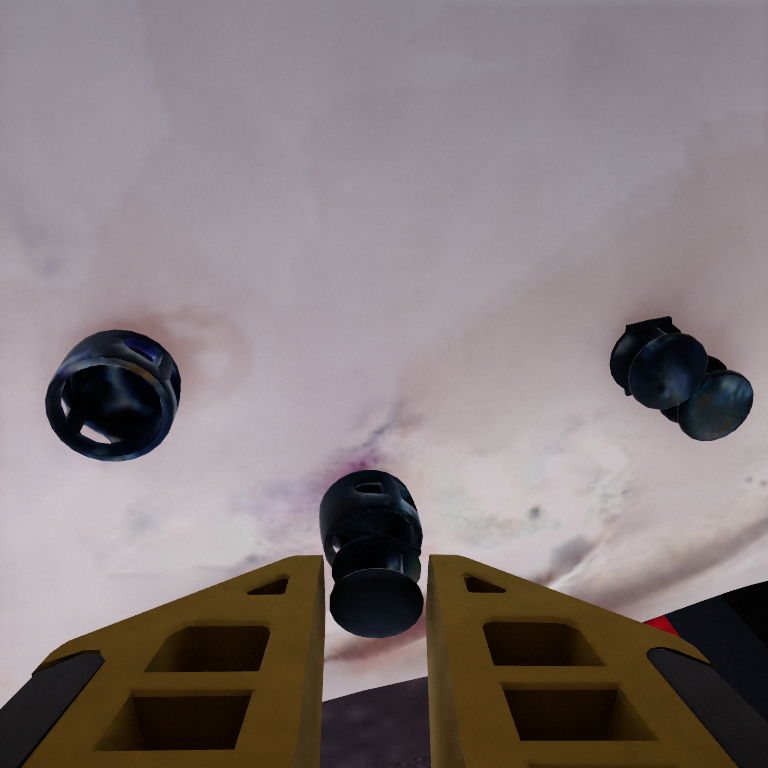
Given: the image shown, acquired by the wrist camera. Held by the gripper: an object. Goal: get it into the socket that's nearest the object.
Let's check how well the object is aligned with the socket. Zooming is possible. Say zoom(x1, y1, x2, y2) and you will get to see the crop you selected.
zoom(260, 440, 500, 680)
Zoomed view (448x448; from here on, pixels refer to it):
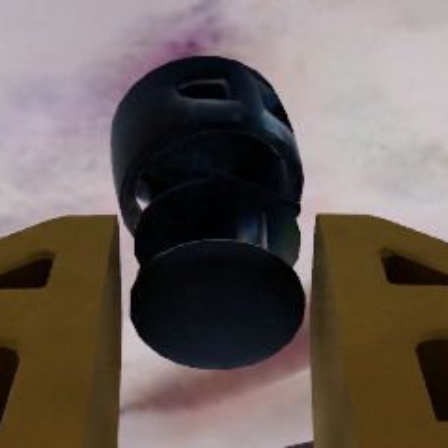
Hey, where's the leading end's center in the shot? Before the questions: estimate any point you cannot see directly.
(217, 236)
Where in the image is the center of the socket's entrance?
(213, 197)
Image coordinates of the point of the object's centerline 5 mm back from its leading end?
(217, 287)
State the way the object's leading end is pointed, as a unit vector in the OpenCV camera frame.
[-0.01, -0.52, 0.85]
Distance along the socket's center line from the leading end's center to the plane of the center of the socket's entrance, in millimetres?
7.7 mm
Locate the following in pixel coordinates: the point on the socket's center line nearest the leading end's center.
(228, 260)
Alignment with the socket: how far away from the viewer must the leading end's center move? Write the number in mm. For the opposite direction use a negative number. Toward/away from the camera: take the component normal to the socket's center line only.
2.7
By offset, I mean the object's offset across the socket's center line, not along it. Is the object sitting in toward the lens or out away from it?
in
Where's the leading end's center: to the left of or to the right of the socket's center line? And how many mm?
Left, 0.5 mm
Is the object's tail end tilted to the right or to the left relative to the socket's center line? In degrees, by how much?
Left, 10°
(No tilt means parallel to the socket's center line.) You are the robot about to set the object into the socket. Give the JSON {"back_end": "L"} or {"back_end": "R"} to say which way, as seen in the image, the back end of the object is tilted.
{"back_end": "L"}
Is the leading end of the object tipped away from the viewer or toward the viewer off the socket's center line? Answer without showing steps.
Toward
